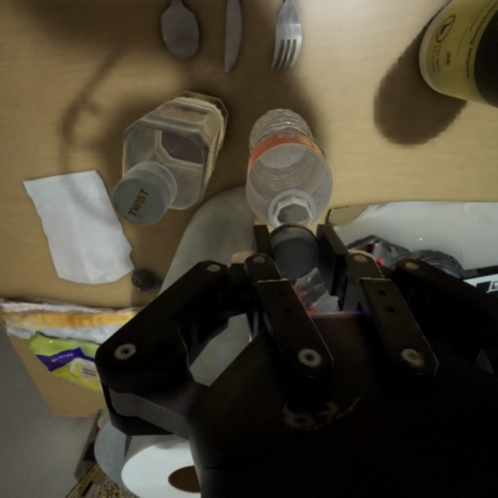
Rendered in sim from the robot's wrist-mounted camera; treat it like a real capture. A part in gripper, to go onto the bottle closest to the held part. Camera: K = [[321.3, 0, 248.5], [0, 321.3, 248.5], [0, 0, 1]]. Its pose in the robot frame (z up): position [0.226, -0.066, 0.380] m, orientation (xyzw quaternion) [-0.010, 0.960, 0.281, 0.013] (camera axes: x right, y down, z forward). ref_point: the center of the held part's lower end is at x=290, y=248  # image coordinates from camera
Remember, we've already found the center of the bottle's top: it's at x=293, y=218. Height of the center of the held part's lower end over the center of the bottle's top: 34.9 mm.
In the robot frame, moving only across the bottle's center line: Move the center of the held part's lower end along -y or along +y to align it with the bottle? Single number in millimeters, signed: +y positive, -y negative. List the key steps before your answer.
Move right ≈ 4.4 mm, along [-0.98, -0.22, 0.00]
Move farther from the camera ≈ 0.9 mm, along [-0.22, 0.98, 0.00]
y: 4.4 × -0.22 + 0.9 × 0.98 = -0.1 mm
Answer: -0.1

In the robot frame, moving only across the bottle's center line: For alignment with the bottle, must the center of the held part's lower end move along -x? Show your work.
Move right ≈ 4.4 mm, along [-0.98, -0.22, 0.00]
Move farther from the camera ≈ 0.9 mm, along [-0.22, 0.98, 0.00]
x: 4.4 × -0.98 + 0.9 × -0.22 = -4.5 mm
Answer: Yes

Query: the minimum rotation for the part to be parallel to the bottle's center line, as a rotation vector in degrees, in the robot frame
[-5, 5, 0]

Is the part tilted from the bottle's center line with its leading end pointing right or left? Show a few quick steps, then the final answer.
Leading end at x=290, y=248
10 mm back along its center line: x=293, y=257
If it were straight, that would be at x=291, y=259
The difference has a component of 1.9 px right
At about 1.96 px/mm, that's 1.9 / 1.96 = 1.0 mm
Its back end leans asin(1.0 / 10) = 6° that way, so its leading end points left
Answer: Left

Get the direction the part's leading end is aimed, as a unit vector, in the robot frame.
[0.08, 0.09, -0.99]

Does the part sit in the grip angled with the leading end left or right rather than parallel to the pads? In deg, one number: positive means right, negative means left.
0

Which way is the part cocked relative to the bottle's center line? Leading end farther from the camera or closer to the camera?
Farther

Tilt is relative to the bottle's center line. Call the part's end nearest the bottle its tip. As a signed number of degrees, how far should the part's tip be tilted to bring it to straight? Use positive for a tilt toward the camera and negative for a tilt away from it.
+4°
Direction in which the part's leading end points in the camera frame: [-0.05, -0.46, 0.88]
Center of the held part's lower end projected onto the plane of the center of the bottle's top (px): x=286, y=218
